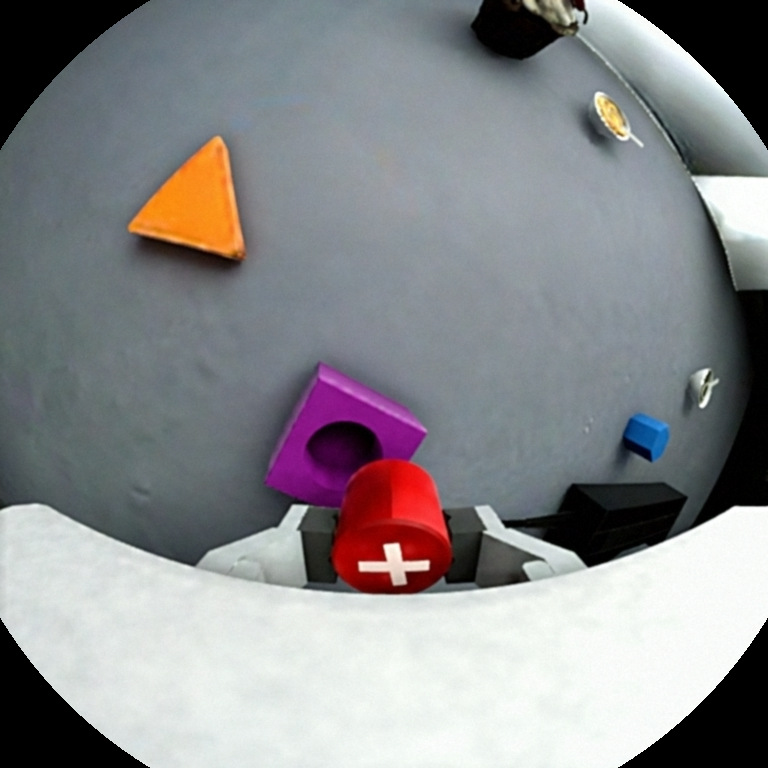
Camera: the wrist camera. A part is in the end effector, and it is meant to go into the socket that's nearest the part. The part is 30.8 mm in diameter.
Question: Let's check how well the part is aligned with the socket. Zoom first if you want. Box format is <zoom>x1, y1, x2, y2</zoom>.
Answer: <zoom>260, 350, 470, 560</zoom>
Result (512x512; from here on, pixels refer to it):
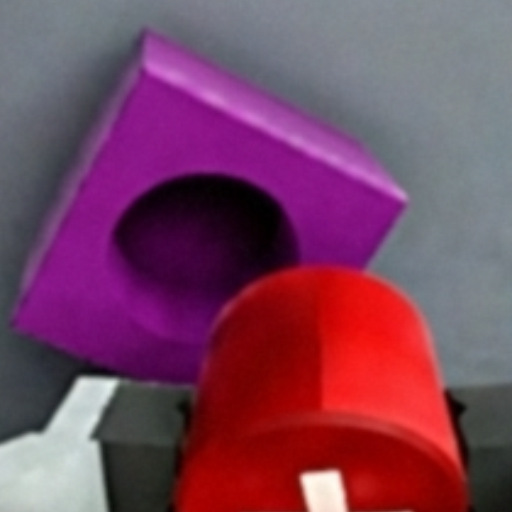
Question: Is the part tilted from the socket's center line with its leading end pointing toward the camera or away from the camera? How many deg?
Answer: Away, 3 degrees
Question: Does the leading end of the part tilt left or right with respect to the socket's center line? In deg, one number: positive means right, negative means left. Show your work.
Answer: Leading end at (318, 360)
20 mm back along its center line: (320, 458)
If it were straight, that would be at (356, 455)
The difference has a component of 35.6 px left
At about 8.67 px/mm, that's 35.6 / 8.67 = 4.1 mm
Its tail end leans asin(4.1 / 20) = 12° that way, so its leading end points right
=> 12
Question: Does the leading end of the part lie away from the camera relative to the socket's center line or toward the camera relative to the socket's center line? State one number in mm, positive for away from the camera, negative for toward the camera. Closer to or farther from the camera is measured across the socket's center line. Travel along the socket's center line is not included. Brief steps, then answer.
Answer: Leading end at (318, 360), socket at (203, 263)
Gap along the axis ≈ 24.7 mm
Pushed straight in, it lands at (286, 275)
Its miss has a component of 33.4 px away from the camera
Scale that way ≈ 5.29 px/mm
Offset = 33.4 / 5.29 = 6.3 mm
=> 6.3
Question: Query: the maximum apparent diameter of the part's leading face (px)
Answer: 224 px
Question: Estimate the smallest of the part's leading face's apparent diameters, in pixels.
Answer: 178 px
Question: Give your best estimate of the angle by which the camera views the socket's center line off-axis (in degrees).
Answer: 29 degrees
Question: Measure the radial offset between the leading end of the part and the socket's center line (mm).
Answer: 13.9 mm
